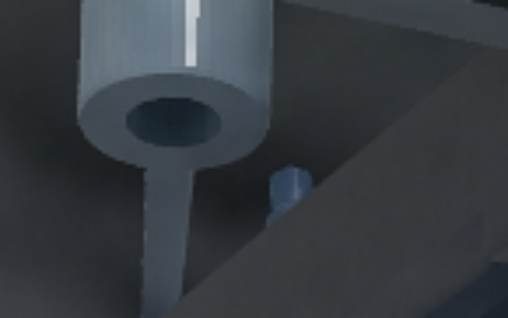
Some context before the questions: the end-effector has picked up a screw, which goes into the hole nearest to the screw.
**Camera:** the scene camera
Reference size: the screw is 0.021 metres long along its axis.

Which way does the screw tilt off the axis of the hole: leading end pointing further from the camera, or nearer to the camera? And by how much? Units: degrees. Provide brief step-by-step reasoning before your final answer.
Leading end at (289, 166)
10 mm back along its center line: (299, 264)
If it were straight, that would be at (287, 275)
The difference has a component of 10.2 px nearer to the camera
At about 6.41 px/mm, that's 10.2 / 6.41 = 1.6 mm
Its back end leans asin(1.6 / 10) = 9° that way, so its leading end points further from the camera
So: further, 9°
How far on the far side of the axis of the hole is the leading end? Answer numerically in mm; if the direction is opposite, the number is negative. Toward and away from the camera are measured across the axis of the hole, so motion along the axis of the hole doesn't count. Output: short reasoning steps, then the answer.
Leading end at (289, 166), hole at (173, 122)
Gap along the axis ≈ 2.4 mm
Pushed straight in, it lands at (290, 141)
Its miss has a component of 15.2 px further from the camera
Scale that way ≈ 6.52 px/mm
Offset = 15.2 / 6.52 = 2.3 mm
So: 2.3
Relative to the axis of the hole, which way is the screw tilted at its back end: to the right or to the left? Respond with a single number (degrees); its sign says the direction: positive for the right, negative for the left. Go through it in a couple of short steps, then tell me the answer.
Leading end at (289, 166)
10 mm back along its center line: (299, 264)
If it were straight, that would be at (287, 275)
The difference has a component of 11.9 px to the right
At about 12.79 px/mm, that's 11.9 / 12.79 = 0.9 mm
Its back end leans asin(0.9 / 10) = 5° that way, so its leading end points to the left
So: 5
